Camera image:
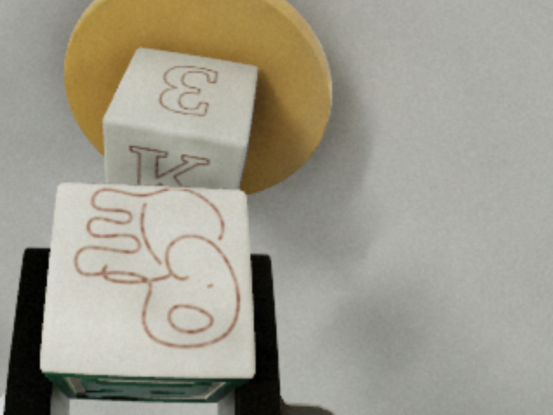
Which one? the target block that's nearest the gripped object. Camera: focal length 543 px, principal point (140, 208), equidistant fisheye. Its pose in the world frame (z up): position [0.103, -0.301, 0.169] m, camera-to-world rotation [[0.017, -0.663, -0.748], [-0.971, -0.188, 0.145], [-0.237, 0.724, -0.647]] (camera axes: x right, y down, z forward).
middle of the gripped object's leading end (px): (148, 223)
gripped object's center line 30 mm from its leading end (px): (143, 390)
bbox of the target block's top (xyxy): [100, 118, 249, 239]
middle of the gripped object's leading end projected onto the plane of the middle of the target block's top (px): (170, 150)
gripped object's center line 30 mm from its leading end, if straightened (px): (102, 371)

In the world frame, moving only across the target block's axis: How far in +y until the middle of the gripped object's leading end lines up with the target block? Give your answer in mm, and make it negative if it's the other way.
-0.3

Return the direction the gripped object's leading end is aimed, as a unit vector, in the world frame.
[0.25, 0.21, -0.95]

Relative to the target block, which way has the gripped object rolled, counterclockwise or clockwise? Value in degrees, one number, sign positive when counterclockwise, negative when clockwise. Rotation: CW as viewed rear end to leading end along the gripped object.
-3

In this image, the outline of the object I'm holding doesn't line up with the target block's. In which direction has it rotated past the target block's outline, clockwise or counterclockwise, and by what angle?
Clockwise, 3°.

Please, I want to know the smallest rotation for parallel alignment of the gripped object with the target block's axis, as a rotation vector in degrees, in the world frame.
[-12, 14, 0]

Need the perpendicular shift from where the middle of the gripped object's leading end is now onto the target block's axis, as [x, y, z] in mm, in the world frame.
[-9.8, -0.3, 0.0]

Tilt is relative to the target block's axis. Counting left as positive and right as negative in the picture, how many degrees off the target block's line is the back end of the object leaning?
-14°

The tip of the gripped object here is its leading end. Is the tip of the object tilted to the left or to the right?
The tip is tilted to the left.

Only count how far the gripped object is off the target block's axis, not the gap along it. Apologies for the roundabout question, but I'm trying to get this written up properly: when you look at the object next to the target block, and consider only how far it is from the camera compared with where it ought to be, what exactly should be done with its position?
Move it farther from the camera

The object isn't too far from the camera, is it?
No, it isn't.

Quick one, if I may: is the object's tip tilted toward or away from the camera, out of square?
Toward

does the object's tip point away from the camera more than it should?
no
